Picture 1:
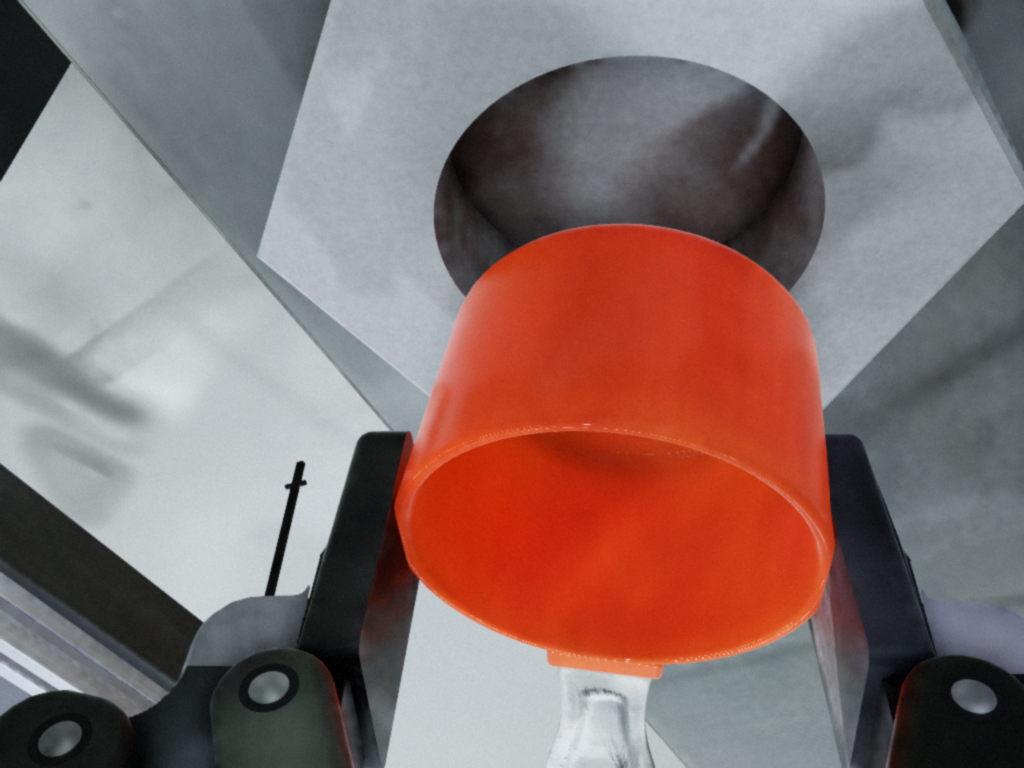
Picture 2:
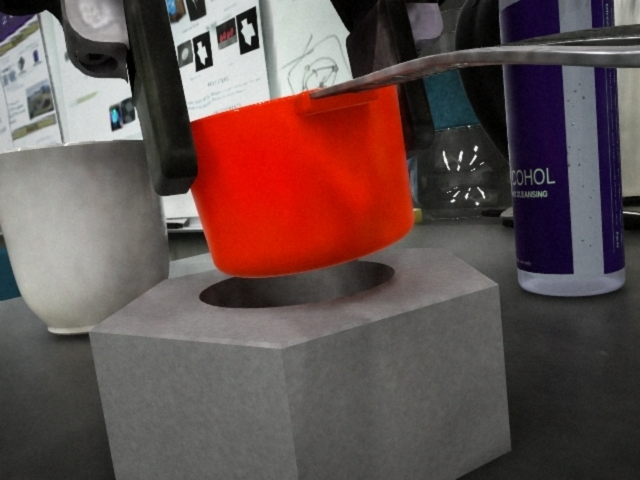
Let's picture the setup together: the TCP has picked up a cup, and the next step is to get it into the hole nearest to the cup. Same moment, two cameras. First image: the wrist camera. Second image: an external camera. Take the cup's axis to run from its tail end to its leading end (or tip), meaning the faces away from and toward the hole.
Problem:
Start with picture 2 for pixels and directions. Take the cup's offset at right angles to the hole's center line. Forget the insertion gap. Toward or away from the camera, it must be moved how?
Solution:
Away from the camera
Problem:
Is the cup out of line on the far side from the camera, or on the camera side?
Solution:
On the camera side, 12.6 mm.
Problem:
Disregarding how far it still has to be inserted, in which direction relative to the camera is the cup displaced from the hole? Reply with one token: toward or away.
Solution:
toward
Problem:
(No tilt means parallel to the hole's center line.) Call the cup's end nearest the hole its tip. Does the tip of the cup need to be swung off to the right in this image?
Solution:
No.
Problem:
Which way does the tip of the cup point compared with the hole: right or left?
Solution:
Right
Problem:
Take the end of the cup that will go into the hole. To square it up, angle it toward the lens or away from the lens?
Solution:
Toward the lens
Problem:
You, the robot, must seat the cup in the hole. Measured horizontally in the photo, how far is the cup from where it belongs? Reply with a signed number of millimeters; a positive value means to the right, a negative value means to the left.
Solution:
+5.9 mm
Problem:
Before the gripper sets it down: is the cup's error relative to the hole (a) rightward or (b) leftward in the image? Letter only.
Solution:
a
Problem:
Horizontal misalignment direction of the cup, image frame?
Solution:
right
